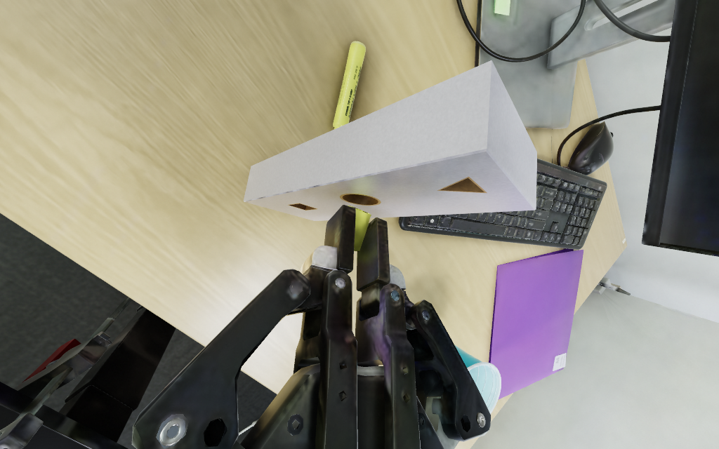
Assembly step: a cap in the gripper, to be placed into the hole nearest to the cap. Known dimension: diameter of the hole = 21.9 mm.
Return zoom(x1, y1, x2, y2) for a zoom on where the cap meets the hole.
zoom(300, 150, 400, 250)
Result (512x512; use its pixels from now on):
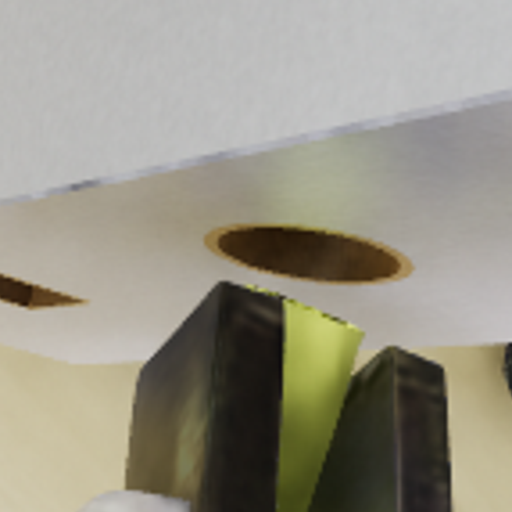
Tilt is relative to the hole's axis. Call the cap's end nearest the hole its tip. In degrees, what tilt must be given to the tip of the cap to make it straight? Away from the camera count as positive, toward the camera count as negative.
+15.3°
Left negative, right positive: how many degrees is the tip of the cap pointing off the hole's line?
14.0°
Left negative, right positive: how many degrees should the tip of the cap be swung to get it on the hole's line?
-14.0°
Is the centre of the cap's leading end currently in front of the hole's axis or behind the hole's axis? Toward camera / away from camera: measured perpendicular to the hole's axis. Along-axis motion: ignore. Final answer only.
in front
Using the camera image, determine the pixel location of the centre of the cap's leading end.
(305, 307)
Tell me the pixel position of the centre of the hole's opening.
(308, 256)
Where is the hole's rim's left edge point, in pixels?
(216, 243)
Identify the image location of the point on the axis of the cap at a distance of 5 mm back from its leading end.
(289, 348)
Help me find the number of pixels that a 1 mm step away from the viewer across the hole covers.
2.2
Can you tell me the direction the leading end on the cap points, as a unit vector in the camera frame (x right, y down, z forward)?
[0.37, -0.92, -0.10]
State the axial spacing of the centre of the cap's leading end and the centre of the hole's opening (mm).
7.0 mm
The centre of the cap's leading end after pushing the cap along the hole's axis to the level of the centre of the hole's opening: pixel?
(314, 247)
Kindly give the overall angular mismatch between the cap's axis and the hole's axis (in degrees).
20.6°
